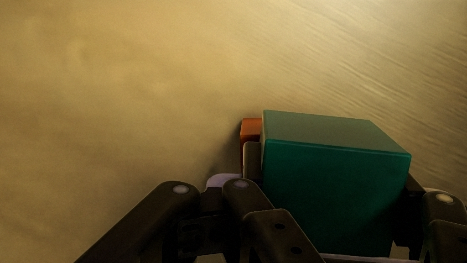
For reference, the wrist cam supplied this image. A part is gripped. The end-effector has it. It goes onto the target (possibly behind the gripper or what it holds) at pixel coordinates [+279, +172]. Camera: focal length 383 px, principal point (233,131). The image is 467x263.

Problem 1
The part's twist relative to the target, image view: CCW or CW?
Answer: CW
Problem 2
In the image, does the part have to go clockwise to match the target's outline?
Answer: No.
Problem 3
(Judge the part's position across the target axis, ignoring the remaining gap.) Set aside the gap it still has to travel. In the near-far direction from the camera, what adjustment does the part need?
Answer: Move it farther from the camera.
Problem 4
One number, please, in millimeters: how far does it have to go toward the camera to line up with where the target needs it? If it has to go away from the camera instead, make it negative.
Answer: -1.1 mm
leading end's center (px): (309,165)
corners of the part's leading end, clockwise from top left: (263,108), (371,119), (352,218), (251,207)
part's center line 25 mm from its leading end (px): (317,185)
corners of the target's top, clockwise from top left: (239,134), (321,133), (318,209), (240,209)
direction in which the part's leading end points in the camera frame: [0.05, -0.26, 0.97]
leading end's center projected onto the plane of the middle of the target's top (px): (308,163)
